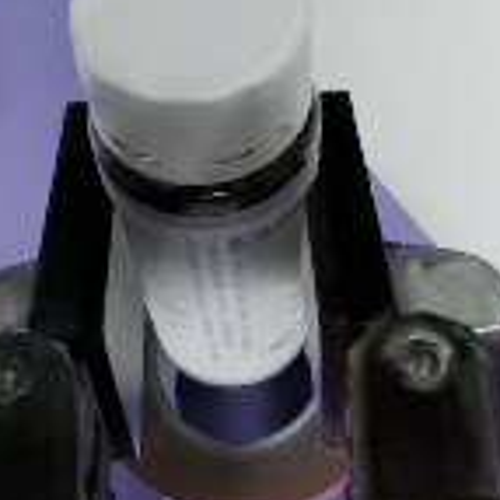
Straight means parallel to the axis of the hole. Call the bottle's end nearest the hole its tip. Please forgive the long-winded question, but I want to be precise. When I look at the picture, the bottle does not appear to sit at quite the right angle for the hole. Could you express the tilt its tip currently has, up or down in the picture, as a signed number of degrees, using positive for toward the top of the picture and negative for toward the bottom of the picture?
-5°
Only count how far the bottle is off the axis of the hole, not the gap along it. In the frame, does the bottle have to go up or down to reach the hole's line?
It has to go down in the frame.
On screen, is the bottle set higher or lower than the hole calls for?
higher
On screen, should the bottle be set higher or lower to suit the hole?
lower
